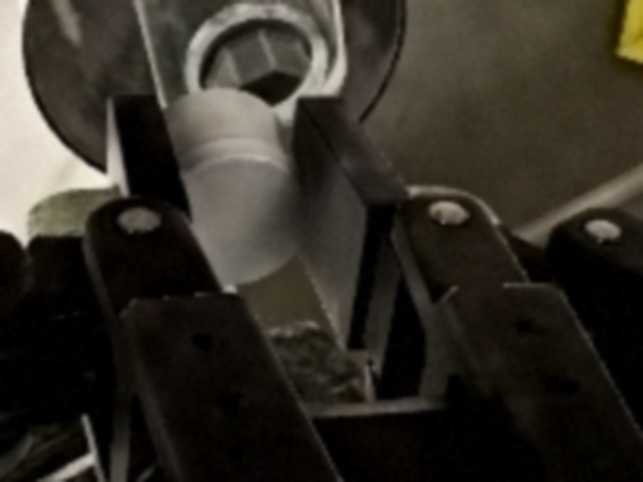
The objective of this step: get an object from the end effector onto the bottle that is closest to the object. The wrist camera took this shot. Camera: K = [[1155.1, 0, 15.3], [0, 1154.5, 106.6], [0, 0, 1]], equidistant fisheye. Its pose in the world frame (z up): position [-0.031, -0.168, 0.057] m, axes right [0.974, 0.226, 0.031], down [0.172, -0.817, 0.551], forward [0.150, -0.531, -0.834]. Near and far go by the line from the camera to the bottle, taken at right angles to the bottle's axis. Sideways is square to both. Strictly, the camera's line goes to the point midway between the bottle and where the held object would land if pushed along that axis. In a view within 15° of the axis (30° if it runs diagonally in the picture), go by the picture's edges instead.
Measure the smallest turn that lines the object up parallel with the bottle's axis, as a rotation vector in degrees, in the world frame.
[1, 1, 0]
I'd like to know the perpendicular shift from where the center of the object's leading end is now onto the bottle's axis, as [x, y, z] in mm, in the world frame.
[9.7, 5.5, 0.0]
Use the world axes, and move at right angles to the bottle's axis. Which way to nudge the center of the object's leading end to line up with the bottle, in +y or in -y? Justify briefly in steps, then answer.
Move right ≈ 11.1 mm, along [0.82, 0.57, 0.00]
Move away from the camera ≈ 1.0 mm, along [0.57, -0.82, 0.00]
y: 11.1 × 0.57 + 1.0 × -0.82 = 5.5 mm
=> +y
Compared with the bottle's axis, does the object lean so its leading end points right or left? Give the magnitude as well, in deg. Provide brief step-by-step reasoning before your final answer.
Leading end at (212, 151)
10 mm back along its center line: (222, 189)
If it were straight, that would be at (223, 190)
The difference has a component of 0.4 px left
At about 6.8 px/mm, that's 0.4 / 6.8 = 0.1 mm
Its back end leans asin(0.1 / 10) = 1° that way, so its leading end points right
=> 1° right
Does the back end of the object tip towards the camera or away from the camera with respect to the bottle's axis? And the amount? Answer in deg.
2° towards
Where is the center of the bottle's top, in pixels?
(273, 111)
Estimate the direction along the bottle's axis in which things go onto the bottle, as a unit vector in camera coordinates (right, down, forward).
[-0.03, -0.55, 0.83]
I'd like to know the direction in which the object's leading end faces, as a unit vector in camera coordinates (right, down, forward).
[-0.01, -0.53, 0.85]
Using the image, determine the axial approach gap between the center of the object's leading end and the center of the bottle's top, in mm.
5.8
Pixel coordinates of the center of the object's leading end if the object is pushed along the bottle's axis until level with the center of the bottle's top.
(206, 129)
